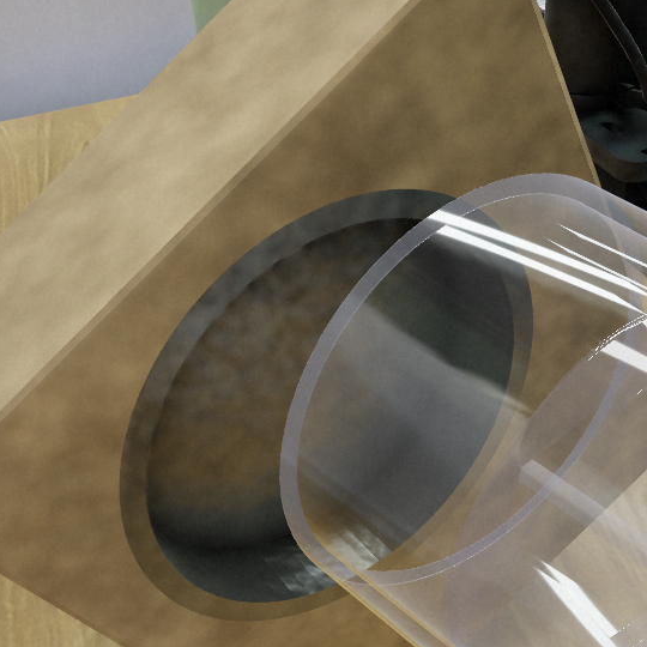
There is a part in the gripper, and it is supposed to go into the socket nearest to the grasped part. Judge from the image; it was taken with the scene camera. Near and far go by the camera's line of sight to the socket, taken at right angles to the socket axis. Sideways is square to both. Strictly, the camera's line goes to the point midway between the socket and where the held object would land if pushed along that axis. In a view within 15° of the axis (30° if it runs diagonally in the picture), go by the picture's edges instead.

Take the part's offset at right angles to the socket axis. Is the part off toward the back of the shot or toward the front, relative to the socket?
Toward the back

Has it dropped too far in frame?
No

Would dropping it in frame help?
Yes
